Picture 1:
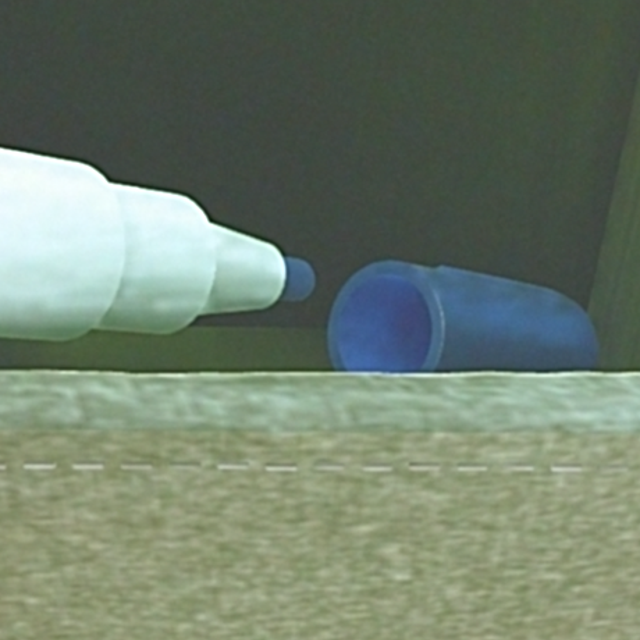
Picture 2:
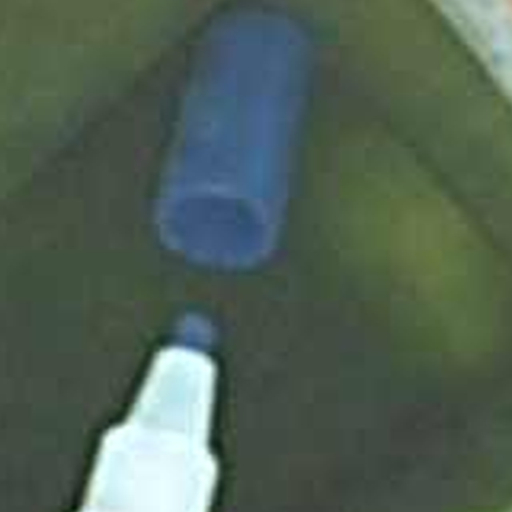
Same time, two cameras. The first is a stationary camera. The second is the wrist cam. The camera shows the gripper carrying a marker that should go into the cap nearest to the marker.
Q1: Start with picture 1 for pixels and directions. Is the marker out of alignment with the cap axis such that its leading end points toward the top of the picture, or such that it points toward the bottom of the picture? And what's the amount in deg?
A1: Up, 1°
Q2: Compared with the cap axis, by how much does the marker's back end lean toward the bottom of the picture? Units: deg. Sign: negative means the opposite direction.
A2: 1
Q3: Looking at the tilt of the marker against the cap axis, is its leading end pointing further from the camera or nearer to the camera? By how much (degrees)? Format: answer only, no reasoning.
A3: Nearer, 3°
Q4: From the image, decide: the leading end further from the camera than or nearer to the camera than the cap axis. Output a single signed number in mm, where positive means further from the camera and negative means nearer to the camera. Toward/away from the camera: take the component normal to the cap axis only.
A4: -4
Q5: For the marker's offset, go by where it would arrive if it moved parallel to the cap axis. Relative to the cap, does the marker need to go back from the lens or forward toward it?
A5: Back from the lens, 4 mm.
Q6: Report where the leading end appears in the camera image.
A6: (303, 281)
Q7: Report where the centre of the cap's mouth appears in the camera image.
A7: (383, 332)
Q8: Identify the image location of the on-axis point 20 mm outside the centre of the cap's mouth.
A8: (260, 317)
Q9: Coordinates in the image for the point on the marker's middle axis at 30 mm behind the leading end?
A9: (57, 250)
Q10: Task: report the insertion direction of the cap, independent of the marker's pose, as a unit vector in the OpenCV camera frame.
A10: [0.57, 0.05, 0.82]
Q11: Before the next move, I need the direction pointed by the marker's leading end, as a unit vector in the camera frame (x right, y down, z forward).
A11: [0.61, 0.04, 0.79]
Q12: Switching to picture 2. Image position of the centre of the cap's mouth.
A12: (215, 228)
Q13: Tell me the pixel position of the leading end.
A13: (197, 323)
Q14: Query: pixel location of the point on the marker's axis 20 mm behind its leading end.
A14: (155, 473)
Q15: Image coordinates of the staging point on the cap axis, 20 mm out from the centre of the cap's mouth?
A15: (184, 356)
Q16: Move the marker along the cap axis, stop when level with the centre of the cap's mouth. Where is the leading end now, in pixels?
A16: (226, 202)
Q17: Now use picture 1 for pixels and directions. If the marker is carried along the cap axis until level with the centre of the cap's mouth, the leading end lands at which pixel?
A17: (416, 298)
